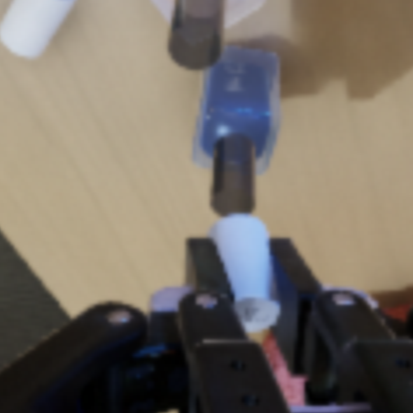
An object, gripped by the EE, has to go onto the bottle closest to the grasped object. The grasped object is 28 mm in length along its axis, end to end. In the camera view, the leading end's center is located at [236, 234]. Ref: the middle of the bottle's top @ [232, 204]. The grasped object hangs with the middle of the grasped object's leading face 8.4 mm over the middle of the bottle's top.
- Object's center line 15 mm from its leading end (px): [243, 276]
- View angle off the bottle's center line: 47 degrees
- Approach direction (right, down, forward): [0.10, -0.70, 0.70]
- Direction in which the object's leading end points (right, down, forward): [-0.04, -0.70, 0.71]
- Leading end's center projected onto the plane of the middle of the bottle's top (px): [237, 213]
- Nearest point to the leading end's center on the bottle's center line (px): [232, 226]
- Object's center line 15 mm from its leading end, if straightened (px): [235, 276]

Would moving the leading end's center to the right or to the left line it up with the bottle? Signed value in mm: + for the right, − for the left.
-1.4

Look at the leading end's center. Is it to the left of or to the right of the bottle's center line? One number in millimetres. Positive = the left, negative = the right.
-1.4

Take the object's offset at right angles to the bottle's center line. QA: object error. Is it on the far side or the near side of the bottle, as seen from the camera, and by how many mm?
Far side, 3.7 mm

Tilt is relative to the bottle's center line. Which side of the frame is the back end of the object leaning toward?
Right

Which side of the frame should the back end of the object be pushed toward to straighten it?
Left
